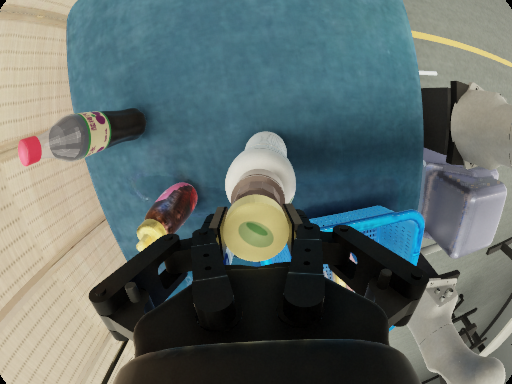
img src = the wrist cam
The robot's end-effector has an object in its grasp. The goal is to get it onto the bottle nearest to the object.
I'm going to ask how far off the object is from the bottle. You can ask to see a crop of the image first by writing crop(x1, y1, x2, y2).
crop(210, 150, 310, 250)
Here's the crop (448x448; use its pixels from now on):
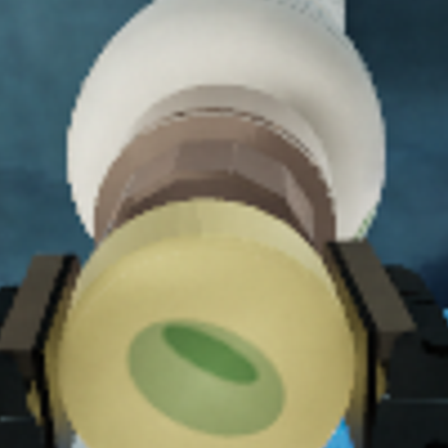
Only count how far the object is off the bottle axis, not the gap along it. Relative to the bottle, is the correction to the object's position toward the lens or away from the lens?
Toward the lens
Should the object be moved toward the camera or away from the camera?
toward the camera
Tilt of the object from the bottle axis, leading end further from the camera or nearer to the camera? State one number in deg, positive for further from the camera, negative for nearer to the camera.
7
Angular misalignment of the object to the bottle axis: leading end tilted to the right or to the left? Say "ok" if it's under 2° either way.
left
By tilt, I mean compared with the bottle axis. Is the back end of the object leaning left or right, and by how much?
Right, 5°
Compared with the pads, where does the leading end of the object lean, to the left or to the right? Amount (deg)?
0°
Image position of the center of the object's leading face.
[204, 325]
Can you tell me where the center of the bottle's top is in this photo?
[208, 271]
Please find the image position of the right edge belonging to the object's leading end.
[334, 340]
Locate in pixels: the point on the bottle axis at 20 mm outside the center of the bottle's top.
[197, 335]
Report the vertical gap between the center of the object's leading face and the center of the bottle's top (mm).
9.7 mm
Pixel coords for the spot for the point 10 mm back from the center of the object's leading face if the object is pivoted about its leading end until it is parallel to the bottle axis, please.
[198, 360]
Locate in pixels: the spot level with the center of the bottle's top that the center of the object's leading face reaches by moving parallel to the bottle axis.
[208, 294]
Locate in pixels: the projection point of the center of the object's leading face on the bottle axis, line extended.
[203, 300]
